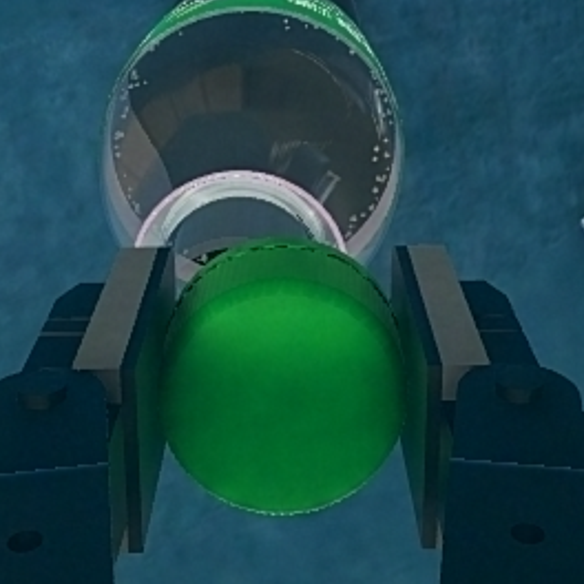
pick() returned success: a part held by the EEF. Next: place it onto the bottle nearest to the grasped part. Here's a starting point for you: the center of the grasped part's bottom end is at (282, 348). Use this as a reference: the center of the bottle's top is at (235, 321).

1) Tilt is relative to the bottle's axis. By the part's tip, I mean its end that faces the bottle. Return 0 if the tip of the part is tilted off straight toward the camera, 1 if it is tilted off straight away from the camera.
1

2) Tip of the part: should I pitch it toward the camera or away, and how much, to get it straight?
Toward, 3°

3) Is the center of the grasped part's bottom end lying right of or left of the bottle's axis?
right

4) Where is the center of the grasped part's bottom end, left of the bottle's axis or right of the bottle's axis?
right
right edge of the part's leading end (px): (398, 353)
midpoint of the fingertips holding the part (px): (284, 332)
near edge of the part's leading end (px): (289, 236)
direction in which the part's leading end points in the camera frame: [-0.05, -0.19, 0.98]
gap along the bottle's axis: 9 mm
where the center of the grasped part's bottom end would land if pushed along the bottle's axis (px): (283, 321)
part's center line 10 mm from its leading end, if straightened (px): (282, 384)
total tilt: 3°
